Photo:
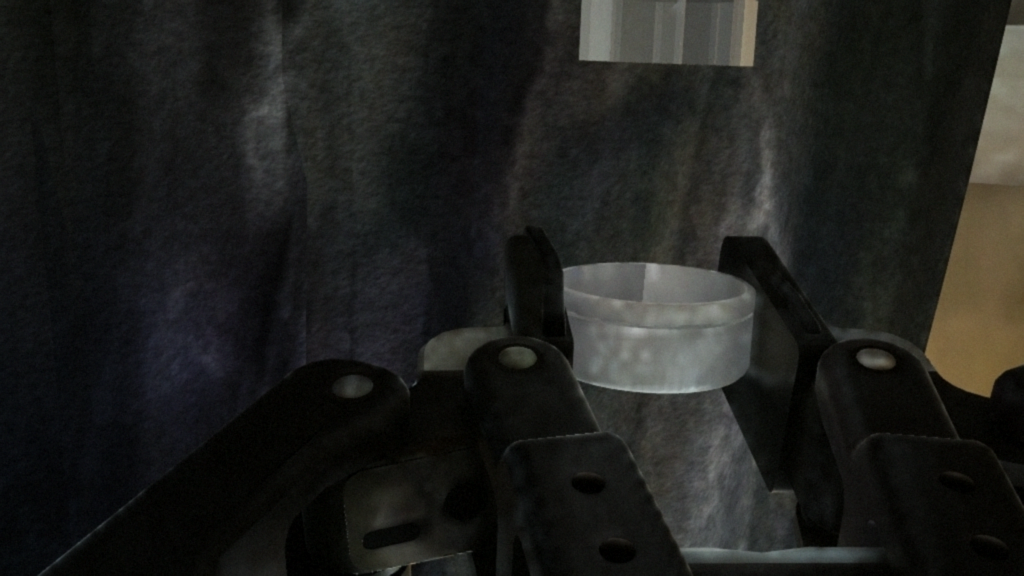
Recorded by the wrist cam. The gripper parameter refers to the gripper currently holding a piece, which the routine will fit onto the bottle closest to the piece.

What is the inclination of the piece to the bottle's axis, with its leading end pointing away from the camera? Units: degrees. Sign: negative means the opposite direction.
-1
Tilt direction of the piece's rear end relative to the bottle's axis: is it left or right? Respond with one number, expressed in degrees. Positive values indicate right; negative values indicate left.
0
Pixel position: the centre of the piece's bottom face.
(651, 281)
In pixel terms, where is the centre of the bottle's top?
(666, 63)
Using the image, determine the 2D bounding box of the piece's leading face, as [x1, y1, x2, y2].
[548, 262, 755, 305]
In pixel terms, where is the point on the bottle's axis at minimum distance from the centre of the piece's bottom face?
(653, 280)
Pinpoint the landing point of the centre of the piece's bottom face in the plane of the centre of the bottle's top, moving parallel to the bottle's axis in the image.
(664, 63)
